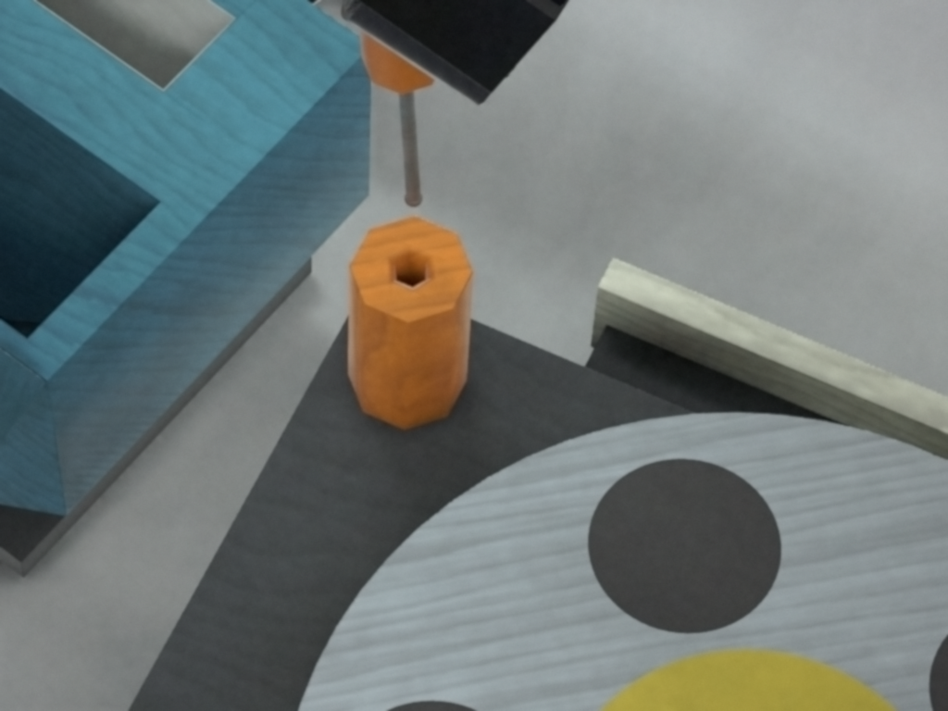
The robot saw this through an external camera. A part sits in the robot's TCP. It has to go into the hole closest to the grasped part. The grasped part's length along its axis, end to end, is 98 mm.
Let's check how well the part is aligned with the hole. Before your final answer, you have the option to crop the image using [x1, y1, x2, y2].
[290, 110, 510, 330]
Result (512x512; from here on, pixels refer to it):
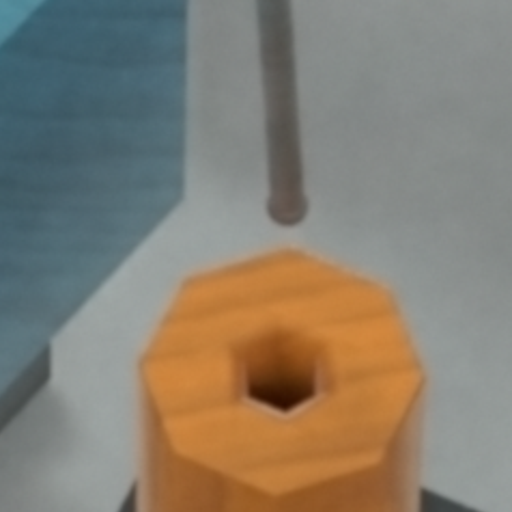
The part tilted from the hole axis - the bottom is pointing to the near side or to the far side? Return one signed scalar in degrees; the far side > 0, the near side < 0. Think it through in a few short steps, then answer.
If it were straight, the part would be seen about 31° from end-on
It's seen about 32° from end-on
Its upper end leans 32 - 31 = 1° to the far side, so its bottom points to the near side
Answer: -1
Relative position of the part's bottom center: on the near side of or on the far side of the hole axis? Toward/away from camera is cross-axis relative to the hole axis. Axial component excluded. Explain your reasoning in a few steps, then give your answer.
Bottom at x=288, y=217, hole at x=282, y=368
Gap along the axis ≈ 8.4 mm
Pushed straight in, it lands at x=286, y=269
Its miss has a component of 99.3 px to the far side
Scale that way ≈ 10.53 px/mm
Offset = 99.3 / 10.53 = 9.4 mm
Answer: Far side
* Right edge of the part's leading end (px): x=310, y=217
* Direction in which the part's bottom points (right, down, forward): [0.02, 0.49, 0.87]
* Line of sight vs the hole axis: 30°
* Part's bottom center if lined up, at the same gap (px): x=283, y=316
